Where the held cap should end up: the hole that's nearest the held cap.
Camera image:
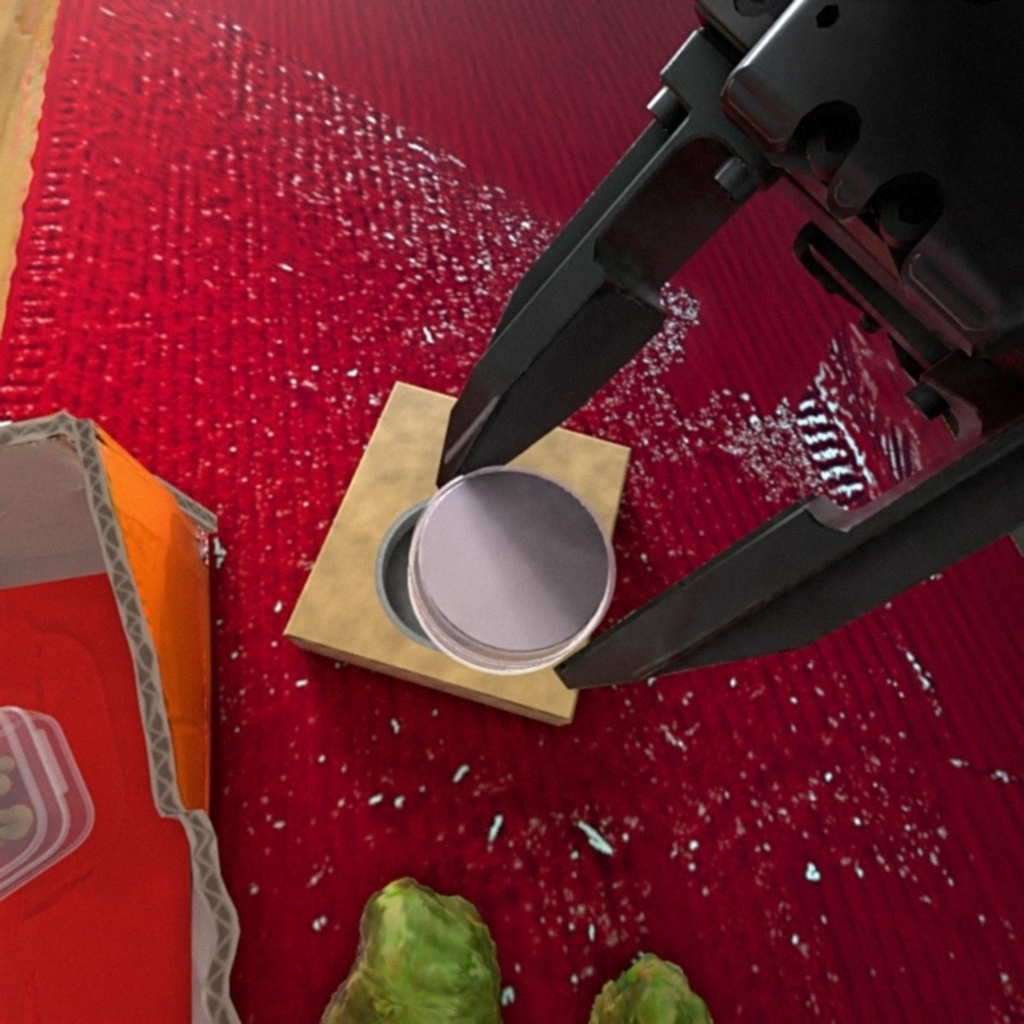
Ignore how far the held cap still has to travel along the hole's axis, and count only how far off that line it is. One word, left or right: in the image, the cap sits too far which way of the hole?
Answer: right
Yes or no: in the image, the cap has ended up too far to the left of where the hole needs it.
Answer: No
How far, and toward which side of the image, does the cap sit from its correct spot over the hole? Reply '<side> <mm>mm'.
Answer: right 10.3mm
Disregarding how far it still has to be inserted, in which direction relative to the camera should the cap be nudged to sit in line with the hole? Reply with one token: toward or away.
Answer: away
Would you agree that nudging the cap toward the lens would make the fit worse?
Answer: Yes
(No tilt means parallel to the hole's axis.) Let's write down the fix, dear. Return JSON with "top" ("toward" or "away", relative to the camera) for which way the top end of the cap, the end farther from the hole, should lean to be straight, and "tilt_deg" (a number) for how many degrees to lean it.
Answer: {"top": "toward", "tilt_deg": 3}
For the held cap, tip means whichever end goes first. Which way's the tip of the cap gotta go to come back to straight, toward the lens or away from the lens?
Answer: Away
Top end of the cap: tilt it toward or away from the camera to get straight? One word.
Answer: toward
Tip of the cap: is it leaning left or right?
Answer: Left.
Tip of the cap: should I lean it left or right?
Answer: Right.
